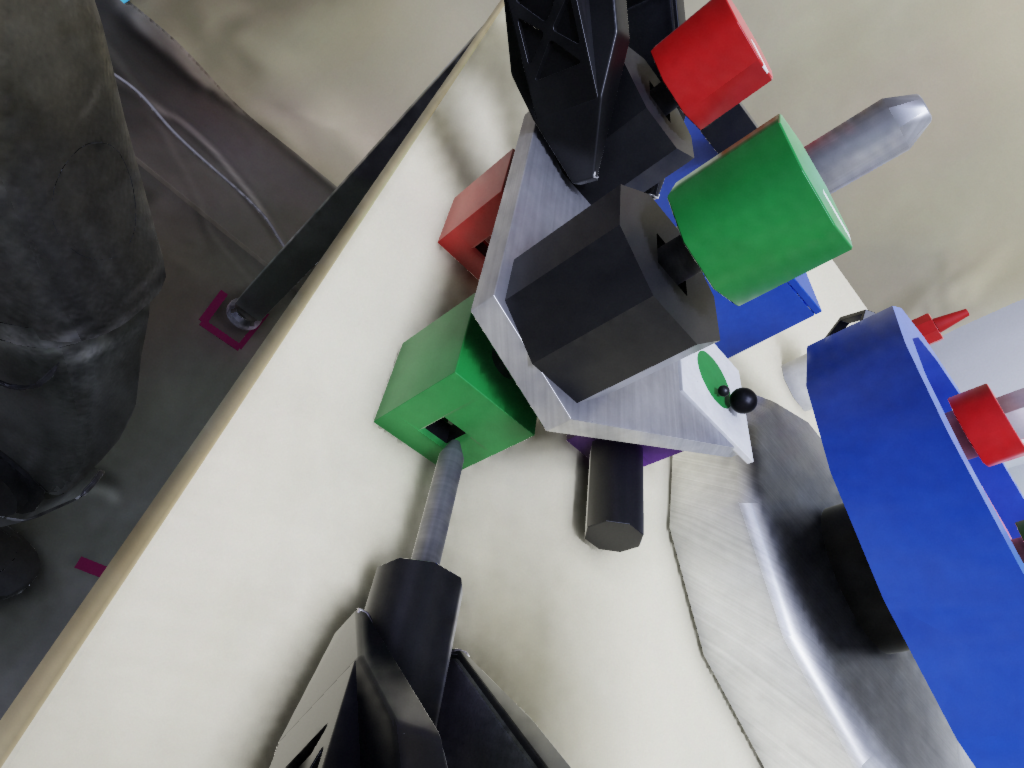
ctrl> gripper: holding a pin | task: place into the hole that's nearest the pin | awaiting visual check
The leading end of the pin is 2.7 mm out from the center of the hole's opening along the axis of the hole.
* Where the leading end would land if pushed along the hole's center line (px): [458, 431]
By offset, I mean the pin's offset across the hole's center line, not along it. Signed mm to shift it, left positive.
2.5 mm
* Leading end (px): [455, 441]
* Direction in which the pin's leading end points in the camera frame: [0.13, -0.72, 0.68]
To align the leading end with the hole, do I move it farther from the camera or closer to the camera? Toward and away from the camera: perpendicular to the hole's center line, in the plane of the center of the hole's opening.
Farther
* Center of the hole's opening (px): [444, 432]
